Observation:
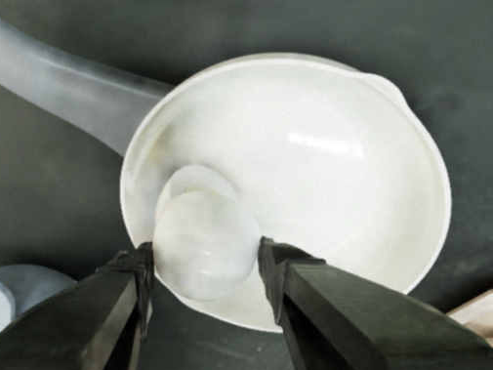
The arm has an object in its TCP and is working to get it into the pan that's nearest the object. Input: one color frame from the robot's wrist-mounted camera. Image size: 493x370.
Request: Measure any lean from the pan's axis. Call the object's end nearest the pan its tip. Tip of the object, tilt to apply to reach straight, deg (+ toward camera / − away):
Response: -5°
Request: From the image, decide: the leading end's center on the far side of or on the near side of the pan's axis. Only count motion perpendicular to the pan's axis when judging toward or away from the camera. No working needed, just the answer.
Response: far side
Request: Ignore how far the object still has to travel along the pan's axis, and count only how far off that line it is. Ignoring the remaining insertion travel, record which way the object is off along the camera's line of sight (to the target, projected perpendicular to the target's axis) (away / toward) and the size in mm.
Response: Away, 6.6 mm
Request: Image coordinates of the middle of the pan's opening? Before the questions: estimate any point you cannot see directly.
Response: (267, 220)
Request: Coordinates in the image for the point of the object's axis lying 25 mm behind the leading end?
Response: (193, 283)
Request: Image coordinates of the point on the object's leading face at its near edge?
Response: (215, 191)
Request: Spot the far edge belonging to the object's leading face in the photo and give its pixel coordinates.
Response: (201, 266)
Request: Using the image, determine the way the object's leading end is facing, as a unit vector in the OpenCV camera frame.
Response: [0.24, -0.56, 0.79]
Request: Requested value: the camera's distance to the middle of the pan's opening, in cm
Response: 15.1 cm
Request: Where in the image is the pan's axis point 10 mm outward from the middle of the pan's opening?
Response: (264, 236)
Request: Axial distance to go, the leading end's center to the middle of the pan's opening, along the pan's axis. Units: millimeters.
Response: 7.1 mm
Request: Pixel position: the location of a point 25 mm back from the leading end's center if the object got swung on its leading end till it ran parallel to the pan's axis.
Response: (192, 277)
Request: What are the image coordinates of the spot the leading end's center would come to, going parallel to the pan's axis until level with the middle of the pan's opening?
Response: (211, 220)
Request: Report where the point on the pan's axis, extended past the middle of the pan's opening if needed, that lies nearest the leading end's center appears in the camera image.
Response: (265, 231)
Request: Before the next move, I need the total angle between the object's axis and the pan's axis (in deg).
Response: 6 degrees
